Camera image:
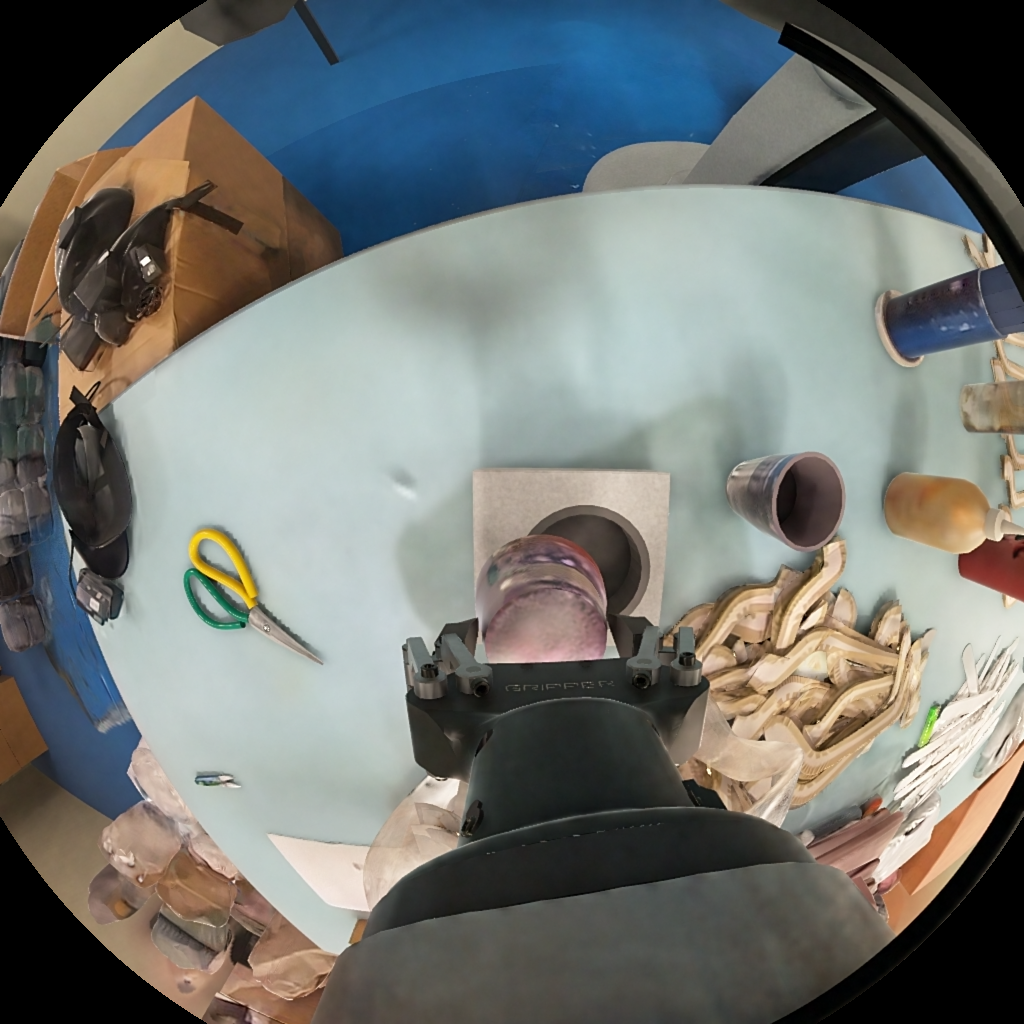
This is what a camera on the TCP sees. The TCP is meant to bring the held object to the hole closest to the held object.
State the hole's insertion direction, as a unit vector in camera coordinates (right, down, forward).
[0.06, -0.14, 0.99]
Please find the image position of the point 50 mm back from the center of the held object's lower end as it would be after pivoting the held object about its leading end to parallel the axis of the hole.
(539, 630)
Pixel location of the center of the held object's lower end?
(539, 597)
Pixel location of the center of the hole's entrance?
(584, 573)
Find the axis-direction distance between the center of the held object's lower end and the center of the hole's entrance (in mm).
35.0 mm
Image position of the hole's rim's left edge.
(525, 583)
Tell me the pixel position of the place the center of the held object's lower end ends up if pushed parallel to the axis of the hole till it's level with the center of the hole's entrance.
(539, 580)
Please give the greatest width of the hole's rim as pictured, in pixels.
118 px
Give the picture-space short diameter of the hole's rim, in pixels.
111 px
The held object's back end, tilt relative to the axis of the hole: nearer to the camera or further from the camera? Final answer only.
further
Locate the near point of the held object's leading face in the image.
(527, 535)
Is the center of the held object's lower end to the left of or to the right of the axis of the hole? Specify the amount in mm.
left, 32.1 mm
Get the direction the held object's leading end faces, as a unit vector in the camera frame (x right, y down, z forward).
[0.01, -0.20, 0.98]
